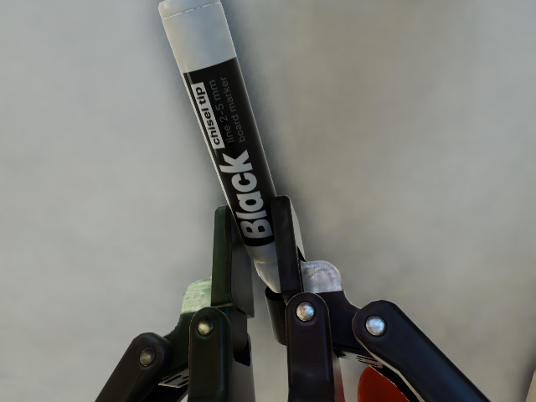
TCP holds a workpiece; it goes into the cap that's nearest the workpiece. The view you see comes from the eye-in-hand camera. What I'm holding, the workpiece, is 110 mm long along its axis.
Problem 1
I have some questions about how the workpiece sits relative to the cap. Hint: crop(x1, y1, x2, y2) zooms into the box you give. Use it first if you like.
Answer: crop(210, 170, 380, 340)
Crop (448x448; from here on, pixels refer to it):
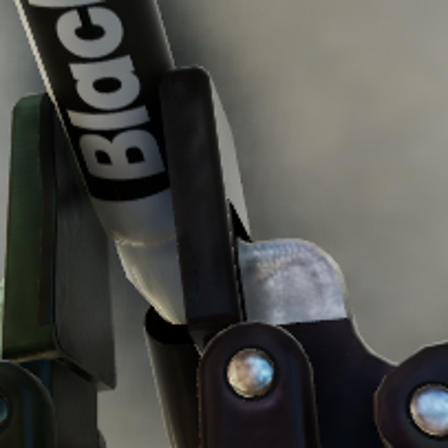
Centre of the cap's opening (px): (189, 313)
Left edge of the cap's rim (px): (145, 326)
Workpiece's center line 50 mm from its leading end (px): (96, 31)
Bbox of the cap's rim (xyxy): [145, 284, 234, 345]
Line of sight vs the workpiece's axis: 50 degrees
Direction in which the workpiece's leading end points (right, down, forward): [0.26, 0.85, 0.45]
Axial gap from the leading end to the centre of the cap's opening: 1.8 mm
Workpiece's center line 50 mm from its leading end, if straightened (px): (104, 22)
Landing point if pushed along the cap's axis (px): (187, 314)
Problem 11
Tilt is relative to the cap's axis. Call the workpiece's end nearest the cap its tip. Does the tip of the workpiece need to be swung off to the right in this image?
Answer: No.
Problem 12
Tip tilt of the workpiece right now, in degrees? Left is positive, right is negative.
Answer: -2°
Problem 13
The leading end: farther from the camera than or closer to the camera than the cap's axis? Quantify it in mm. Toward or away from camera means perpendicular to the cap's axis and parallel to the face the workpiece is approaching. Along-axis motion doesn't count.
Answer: Closer, 0.2 mm
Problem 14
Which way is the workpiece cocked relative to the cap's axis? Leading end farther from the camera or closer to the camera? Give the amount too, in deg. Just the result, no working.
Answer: Farther, 3 degrees
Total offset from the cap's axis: 0.4 mm
